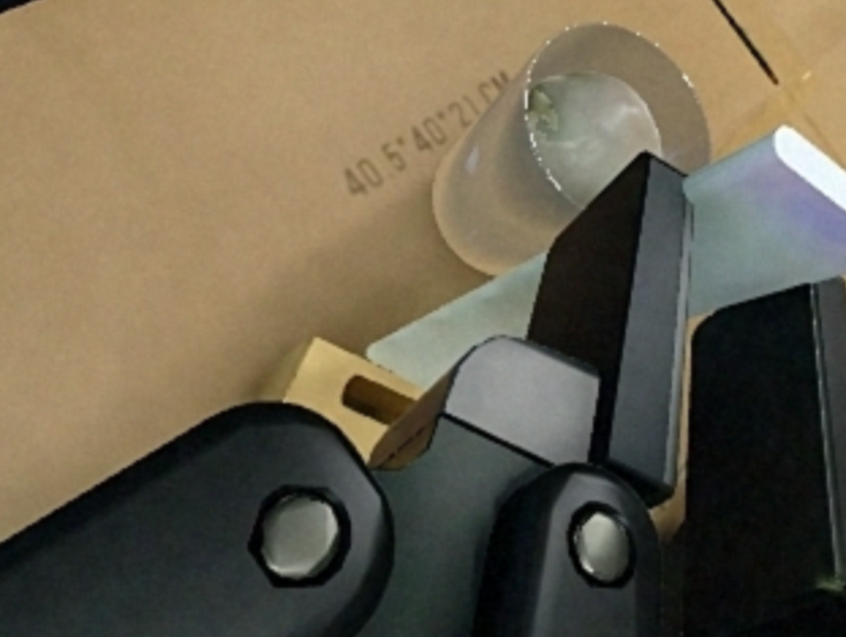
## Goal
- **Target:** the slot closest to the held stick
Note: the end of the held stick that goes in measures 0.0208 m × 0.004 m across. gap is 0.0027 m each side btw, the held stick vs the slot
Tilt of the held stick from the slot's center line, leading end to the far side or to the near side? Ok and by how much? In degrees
Far side, 1°
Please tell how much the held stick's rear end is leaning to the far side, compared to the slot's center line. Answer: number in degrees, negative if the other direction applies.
-1
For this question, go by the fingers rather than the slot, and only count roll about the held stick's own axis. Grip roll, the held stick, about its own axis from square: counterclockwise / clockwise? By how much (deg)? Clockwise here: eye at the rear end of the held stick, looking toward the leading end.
Clockwise, 2°
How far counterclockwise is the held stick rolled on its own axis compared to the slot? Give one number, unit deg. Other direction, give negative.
-3
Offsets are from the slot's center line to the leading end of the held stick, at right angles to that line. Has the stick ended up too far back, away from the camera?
No
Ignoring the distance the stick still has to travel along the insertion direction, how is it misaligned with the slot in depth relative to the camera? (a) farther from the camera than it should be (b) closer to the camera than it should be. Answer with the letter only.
b
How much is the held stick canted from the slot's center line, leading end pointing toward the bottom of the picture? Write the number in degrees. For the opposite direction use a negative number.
0
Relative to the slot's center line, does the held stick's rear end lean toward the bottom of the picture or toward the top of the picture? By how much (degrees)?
0°
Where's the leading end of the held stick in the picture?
[401, 368]
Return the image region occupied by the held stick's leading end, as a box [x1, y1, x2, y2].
[362, 342, 439, 394]
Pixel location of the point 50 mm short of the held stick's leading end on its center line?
[475, 341]
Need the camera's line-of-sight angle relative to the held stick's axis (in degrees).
18°
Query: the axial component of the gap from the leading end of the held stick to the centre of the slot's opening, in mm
28.4 mm
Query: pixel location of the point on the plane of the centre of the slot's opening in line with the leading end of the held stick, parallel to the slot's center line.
[369, 380]
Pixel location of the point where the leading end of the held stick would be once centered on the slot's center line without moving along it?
[420, 397]
